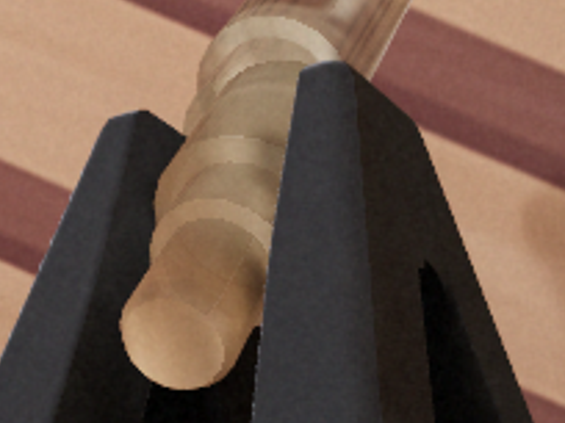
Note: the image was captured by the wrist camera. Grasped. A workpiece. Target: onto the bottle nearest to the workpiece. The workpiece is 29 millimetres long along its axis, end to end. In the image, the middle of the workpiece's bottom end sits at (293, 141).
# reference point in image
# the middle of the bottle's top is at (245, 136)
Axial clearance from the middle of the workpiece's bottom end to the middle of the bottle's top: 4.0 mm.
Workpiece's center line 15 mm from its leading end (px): (237, 236)
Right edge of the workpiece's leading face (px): (381, 150)
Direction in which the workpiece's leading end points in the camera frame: [0.27, -0.39, 0.88]
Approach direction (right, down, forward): [0.22, -0.29, 0.93]
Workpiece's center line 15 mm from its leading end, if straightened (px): (248, 217)
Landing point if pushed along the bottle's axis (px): (304, 123)

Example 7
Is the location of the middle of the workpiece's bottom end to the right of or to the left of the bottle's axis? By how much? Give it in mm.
5 mm right

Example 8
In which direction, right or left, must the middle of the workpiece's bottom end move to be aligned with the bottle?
Left

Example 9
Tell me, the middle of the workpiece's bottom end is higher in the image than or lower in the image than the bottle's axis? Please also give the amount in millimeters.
2 mm higher

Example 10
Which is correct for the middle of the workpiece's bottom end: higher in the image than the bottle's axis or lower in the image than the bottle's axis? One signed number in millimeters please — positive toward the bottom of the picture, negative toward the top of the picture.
-2

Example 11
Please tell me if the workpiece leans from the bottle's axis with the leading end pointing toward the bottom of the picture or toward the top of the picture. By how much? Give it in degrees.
6° up

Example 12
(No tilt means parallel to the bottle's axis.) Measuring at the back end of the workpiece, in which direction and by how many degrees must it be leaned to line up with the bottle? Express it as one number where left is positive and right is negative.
-3°
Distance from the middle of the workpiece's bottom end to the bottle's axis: 5 mm
